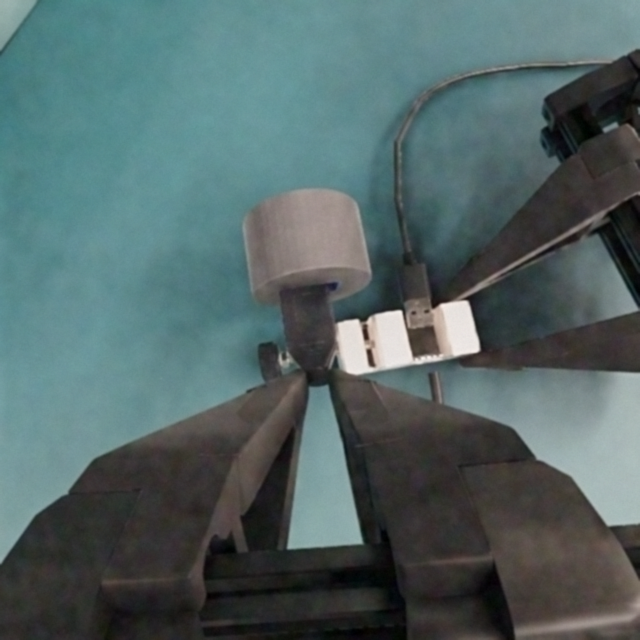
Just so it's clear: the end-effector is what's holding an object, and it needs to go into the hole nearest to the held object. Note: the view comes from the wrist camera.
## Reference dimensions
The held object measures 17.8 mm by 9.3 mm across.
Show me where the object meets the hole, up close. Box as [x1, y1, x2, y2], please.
[230, 240, 420, 430]
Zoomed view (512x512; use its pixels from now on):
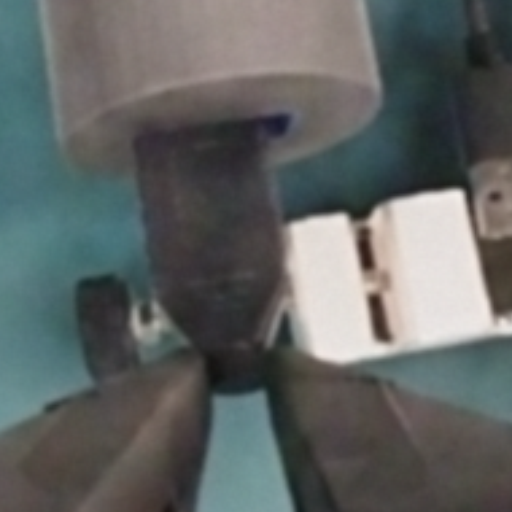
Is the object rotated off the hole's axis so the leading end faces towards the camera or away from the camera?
Away
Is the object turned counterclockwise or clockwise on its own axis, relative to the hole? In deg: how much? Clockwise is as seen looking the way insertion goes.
Counterclockwise, 2°
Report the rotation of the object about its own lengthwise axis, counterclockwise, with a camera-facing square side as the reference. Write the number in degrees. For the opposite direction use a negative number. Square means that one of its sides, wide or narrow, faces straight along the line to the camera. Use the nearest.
-2
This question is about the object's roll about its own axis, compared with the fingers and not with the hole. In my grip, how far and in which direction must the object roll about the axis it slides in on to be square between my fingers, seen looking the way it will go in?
4° counterclockwise
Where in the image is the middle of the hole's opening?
x=222, y=133
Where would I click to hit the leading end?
x=197, y=139
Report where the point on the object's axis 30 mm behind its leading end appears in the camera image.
x=232, y=352
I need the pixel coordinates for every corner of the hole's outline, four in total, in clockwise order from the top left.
x=152, y=131, x=294, y=111, x=287, y=136, x=154, y=154
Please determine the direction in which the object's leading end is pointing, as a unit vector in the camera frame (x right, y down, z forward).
[-0.16, -0.90, 0.41]
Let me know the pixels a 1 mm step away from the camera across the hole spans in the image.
2.2
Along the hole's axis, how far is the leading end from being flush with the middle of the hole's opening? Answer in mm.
1 mm
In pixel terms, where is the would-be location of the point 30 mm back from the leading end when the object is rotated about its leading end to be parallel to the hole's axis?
x=232, y=361
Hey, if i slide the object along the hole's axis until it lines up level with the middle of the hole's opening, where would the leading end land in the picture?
x=195, y=129
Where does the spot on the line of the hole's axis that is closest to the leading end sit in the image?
x=224, y=143
